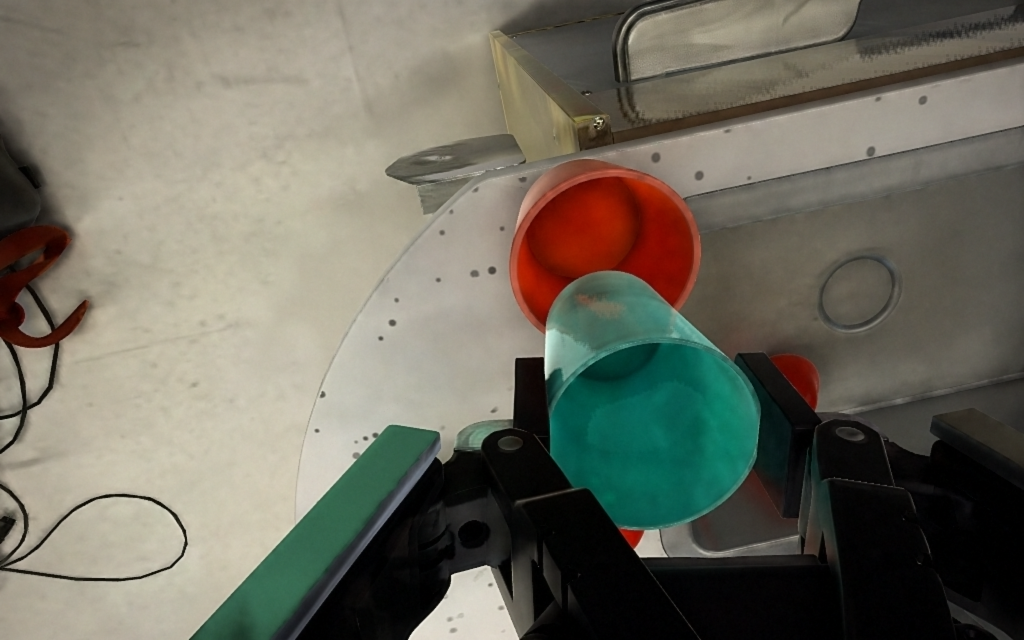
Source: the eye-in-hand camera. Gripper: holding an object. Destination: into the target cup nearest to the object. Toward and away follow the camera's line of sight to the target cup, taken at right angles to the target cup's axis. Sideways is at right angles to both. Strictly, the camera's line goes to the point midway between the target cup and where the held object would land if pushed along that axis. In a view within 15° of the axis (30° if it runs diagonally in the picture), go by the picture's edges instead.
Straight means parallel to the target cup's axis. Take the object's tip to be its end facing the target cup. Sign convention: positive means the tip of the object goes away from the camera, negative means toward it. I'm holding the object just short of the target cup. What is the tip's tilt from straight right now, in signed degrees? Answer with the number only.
6

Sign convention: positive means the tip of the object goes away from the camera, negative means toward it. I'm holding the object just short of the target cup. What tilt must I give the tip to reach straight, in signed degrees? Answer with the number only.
-6

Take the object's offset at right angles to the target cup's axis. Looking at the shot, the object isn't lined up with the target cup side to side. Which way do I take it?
Right

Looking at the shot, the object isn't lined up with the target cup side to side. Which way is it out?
Left

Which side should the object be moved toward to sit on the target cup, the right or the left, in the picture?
right

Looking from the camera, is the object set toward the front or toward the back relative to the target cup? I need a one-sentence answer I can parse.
It is set toward the back.

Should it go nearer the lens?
Yes
